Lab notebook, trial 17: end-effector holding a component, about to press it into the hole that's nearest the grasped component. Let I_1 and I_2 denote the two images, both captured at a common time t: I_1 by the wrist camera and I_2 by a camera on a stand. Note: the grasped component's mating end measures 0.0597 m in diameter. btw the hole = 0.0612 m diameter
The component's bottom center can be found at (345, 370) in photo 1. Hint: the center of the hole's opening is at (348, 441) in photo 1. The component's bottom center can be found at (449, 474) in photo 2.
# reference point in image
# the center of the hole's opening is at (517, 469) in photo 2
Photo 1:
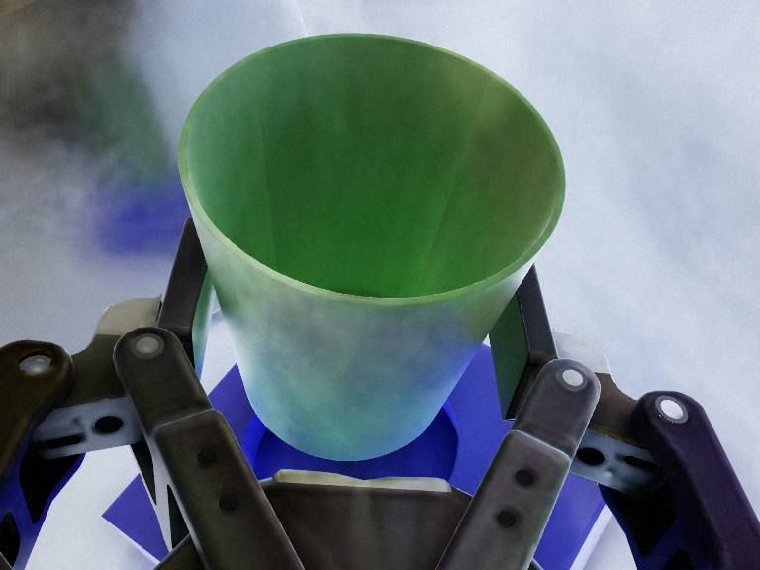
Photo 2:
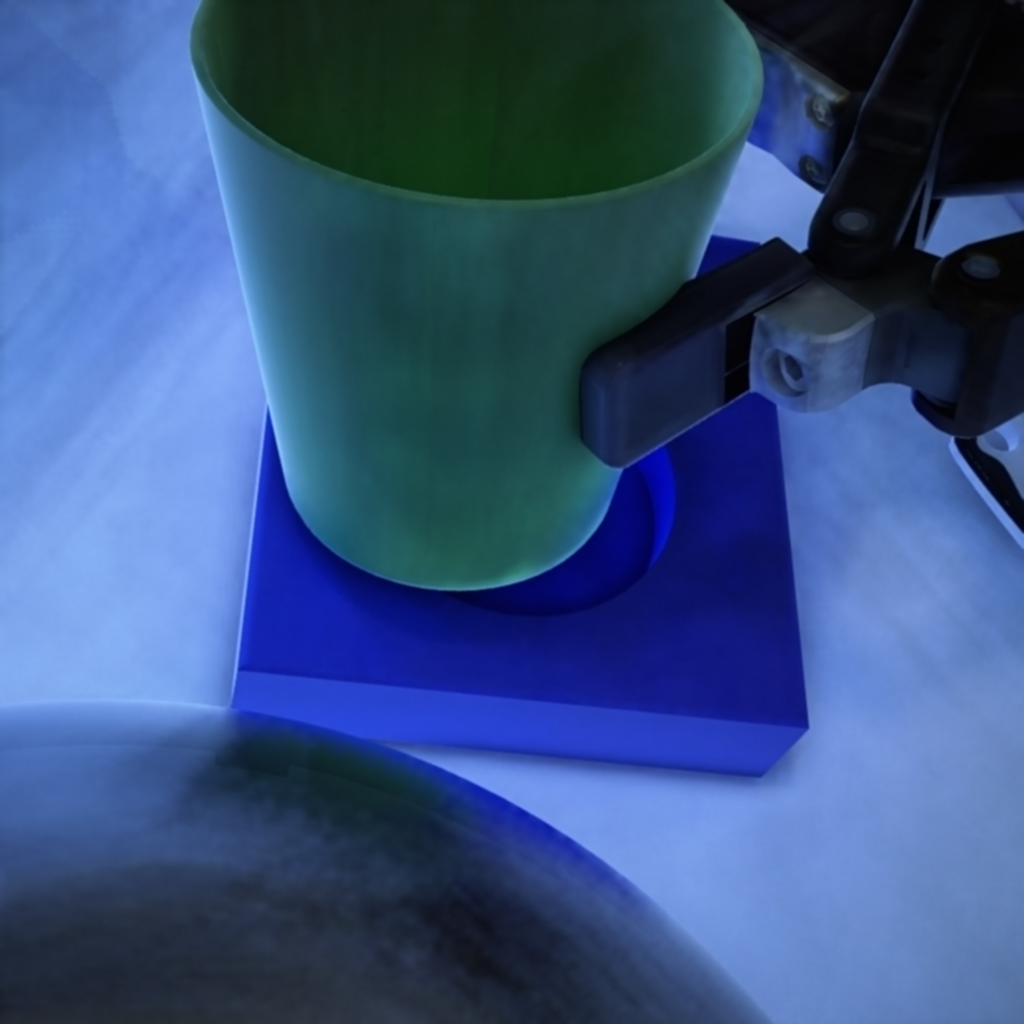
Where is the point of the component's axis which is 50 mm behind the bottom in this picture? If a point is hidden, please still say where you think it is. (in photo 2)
(466, 241)
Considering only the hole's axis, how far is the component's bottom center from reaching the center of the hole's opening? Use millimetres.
9.6 mm
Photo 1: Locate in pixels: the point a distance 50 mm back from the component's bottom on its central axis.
(362, 257)
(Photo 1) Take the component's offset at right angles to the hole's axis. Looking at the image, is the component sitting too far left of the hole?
No
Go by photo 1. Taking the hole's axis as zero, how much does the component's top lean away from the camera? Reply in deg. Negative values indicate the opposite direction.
-5
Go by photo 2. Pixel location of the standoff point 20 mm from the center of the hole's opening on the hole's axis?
(542, 408)
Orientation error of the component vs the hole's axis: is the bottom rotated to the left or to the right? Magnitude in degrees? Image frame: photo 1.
Left, 14°
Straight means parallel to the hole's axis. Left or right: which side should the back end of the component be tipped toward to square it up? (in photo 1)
Left
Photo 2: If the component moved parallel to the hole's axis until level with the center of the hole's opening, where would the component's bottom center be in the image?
(439, 501)
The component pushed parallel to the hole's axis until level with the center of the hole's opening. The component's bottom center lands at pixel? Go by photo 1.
(351, 388)
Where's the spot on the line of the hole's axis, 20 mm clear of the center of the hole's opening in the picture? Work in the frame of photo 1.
(334, 405)
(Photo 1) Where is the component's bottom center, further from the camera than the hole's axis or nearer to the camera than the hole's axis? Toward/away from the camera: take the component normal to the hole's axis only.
Further
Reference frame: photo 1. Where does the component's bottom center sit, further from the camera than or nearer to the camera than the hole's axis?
Further
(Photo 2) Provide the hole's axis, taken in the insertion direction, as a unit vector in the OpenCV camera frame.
[-0.22, 0.51, 0.83]
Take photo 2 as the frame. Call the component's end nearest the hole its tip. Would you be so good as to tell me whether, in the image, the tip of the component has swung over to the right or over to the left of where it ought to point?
It has swung 11° over to the right.
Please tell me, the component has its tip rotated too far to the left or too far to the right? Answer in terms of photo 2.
Too far to the right.
